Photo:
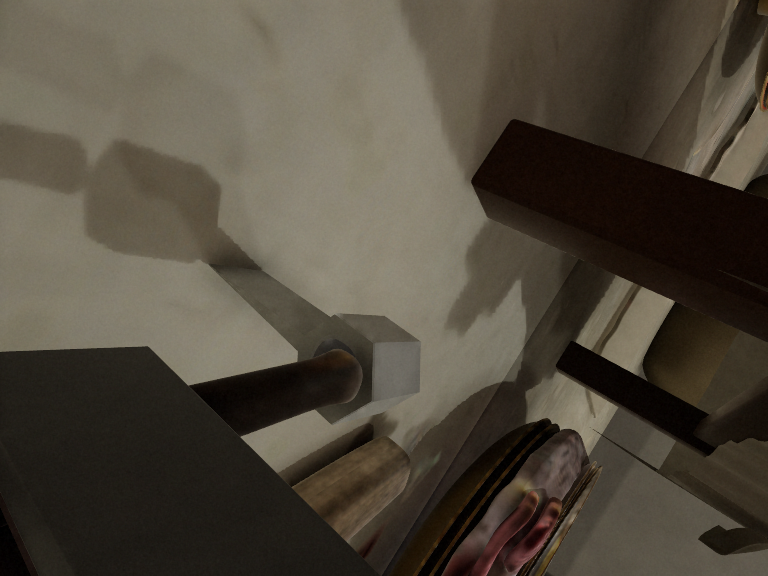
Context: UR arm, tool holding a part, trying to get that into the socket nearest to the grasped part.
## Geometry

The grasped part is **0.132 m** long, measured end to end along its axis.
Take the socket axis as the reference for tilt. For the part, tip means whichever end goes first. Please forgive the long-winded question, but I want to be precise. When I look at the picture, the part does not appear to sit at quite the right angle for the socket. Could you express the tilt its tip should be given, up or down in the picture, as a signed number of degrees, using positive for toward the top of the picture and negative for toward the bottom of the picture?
-6°
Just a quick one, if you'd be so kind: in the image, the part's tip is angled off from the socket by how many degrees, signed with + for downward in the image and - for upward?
-6°
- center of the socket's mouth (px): (332, 368)
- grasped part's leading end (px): (343, 374)
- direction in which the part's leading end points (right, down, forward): [0.48, -0.01, 0.88]
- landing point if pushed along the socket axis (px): (356, 373)
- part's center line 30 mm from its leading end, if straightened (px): (237, 387)
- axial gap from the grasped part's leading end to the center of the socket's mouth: 5 mm
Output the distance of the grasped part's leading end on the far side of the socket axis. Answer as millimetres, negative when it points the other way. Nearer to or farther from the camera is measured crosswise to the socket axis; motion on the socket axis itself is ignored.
-7
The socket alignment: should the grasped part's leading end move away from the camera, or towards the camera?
away
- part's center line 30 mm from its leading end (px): (244, 403)
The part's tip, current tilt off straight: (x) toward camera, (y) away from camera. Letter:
y
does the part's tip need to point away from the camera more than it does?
no
